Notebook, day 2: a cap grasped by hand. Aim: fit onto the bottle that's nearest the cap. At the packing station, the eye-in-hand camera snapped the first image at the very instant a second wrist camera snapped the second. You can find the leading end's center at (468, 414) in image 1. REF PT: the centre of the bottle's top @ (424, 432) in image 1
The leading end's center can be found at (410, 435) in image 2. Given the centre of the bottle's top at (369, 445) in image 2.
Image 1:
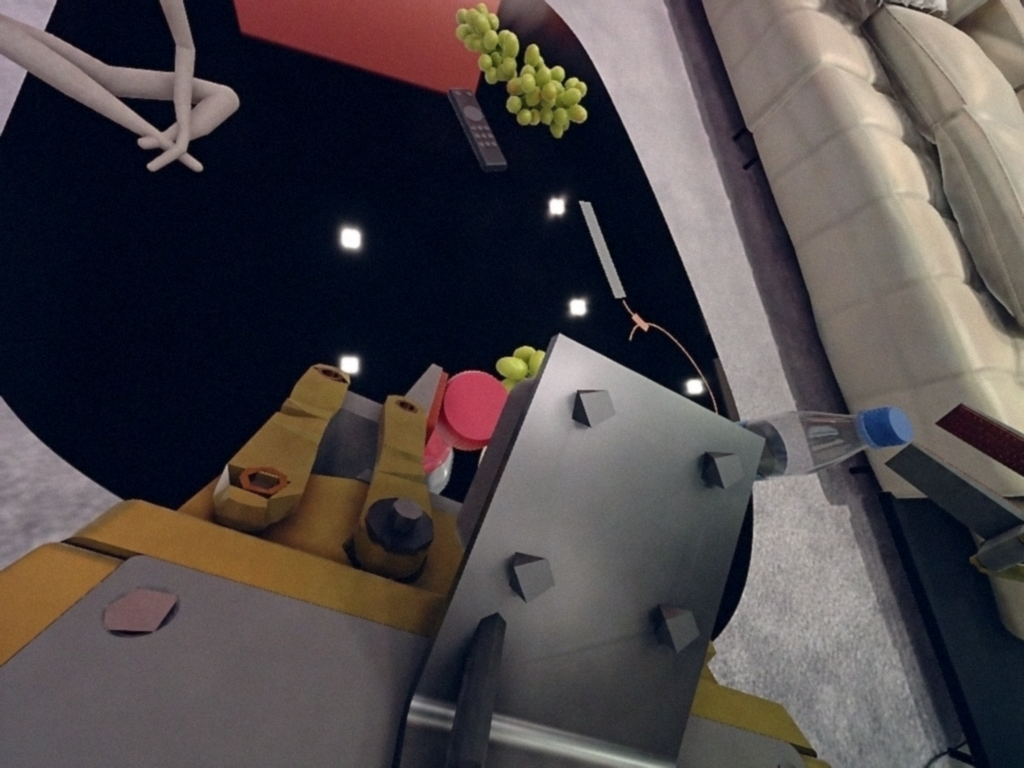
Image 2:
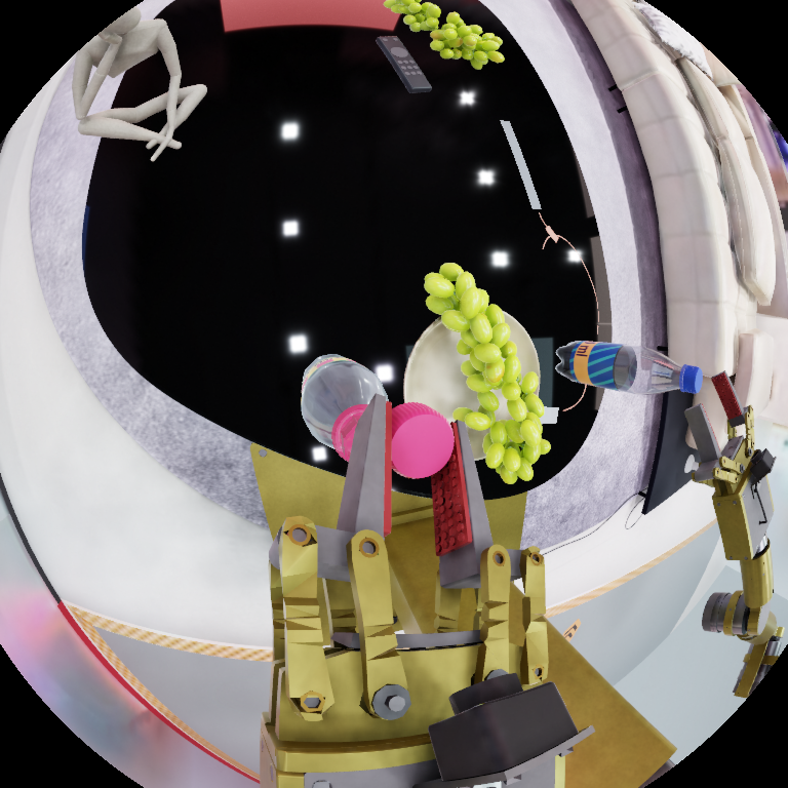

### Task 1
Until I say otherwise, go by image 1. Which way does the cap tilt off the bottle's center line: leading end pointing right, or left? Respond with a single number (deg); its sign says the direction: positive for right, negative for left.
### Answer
0
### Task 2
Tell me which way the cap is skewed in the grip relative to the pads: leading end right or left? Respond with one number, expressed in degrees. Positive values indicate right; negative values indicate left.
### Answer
0
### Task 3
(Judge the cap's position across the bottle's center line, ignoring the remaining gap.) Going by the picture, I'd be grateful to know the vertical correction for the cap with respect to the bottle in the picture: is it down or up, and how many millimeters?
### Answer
Down, 7 mm
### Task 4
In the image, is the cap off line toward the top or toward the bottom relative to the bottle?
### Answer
Toward the top
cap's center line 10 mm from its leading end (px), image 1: (474, 408)
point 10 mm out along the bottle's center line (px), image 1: (427, 427)
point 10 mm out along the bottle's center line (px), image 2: (374, 453)
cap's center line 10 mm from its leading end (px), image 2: (418, 442)
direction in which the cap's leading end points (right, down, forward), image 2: [-0.27, -0.18, 0.95]
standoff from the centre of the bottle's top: 9 mm
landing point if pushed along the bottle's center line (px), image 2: (404, 429)
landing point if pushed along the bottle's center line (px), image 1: (462, 419)
